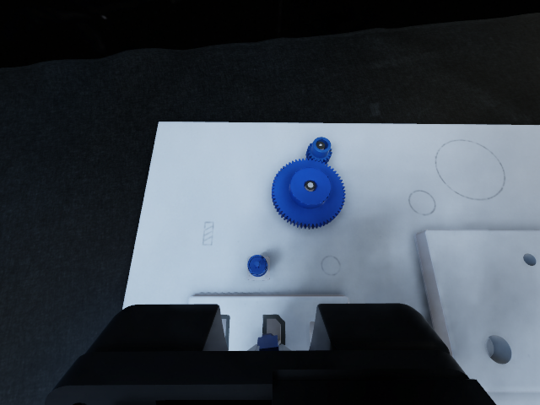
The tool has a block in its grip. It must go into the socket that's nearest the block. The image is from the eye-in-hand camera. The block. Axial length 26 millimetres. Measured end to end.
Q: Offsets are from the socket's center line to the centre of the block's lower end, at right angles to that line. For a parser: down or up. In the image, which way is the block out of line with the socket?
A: down
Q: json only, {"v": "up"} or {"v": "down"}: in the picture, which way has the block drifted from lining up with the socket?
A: {"v": "down"}
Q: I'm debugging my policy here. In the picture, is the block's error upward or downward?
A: Downward
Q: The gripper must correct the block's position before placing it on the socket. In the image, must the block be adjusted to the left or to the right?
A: To the right
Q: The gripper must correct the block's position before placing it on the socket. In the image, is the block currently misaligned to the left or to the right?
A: To the left
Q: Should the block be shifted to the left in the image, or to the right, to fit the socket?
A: It should be shifted to the right.
